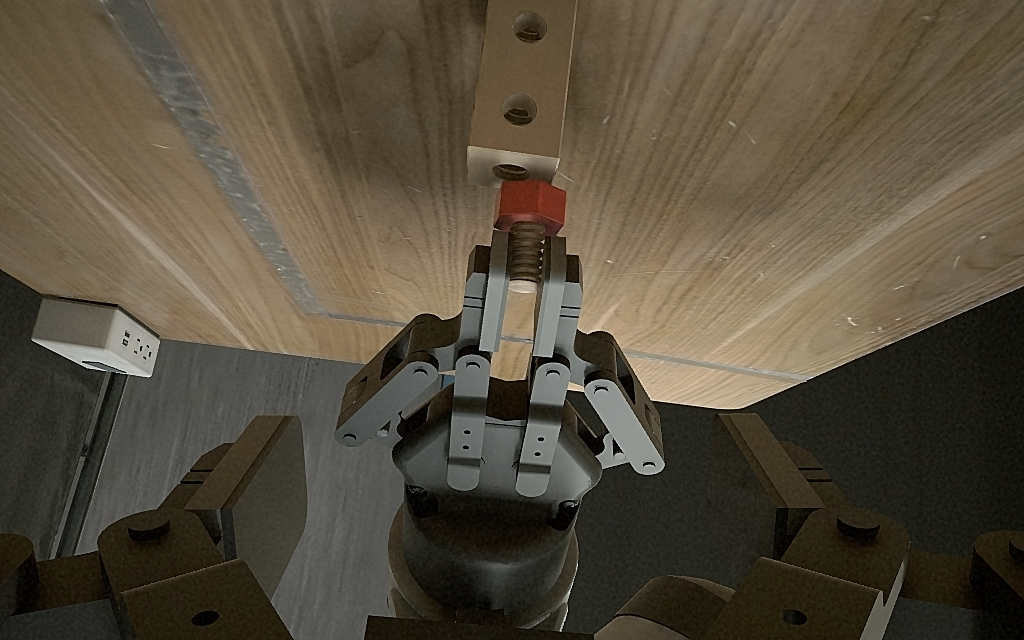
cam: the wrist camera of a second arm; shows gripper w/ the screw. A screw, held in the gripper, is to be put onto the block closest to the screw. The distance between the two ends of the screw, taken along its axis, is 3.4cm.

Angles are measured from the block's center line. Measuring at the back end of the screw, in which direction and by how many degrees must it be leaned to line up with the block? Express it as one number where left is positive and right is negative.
+2°

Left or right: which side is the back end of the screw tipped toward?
Right

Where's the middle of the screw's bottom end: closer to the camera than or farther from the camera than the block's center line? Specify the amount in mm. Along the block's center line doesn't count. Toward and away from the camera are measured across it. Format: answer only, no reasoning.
4.9 mm farther

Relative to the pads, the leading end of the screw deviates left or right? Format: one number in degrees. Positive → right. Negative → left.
0

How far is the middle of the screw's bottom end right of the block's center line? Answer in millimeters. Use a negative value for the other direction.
7.6

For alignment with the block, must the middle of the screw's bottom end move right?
No

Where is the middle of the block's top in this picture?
(510, 172)

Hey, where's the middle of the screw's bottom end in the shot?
(531, 192)

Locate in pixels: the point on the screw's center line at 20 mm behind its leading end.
(526, 248)

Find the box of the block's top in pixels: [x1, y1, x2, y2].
[465, 147, 560, 195]

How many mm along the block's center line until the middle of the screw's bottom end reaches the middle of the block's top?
4.2 mm

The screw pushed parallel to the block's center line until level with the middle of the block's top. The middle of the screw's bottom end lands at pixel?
(532, 181)
